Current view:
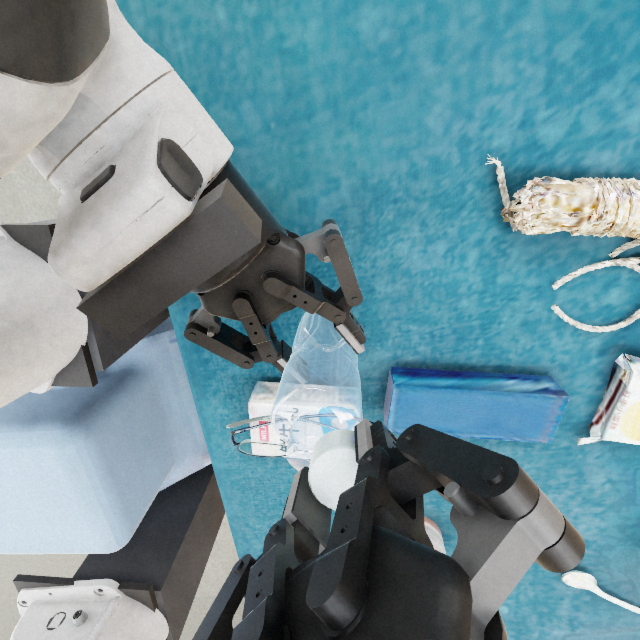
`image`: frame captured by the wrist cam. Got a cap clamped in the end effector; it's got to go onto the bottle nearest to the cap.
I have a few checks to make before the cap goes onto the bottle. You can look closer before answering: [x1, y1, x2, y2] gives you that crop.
[250, 360, 450, 560]
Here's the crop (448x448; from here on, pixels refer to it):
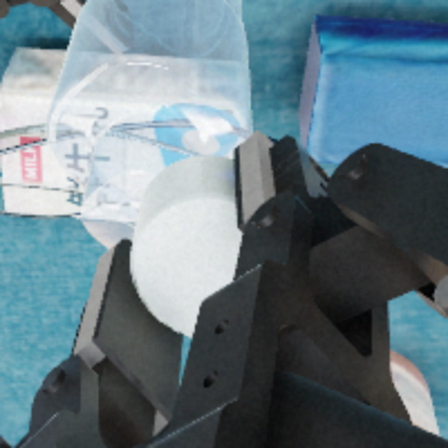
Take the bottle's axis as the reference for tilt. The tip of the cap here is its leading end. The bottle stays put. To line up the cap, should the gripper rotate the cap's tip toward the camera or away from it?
Rotate the tip 13° toward the camera.
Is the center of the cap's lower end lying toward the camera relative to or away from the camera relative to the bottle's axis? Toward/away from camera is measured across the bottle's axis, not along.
Toward
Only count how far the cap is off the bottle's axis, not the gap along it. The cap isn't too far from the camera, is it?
No, it isn't.
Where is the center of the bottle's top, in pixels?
(139, 219)
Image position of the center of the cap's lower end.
(212, 224)
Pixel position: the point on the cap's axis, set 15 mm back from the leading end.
(211, 261)
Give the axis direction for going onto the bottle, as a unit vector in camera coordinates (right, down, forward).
[0.07, -0.37, 0.92]
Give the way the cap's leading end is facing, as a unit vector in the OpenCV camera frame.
[0.08, -0.16, 0.98]
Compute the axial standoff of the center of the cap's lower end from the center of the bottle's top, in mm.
5.7 mm
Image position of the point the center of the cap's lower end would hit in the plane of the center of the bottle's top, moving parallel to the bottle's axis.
(212, 207)
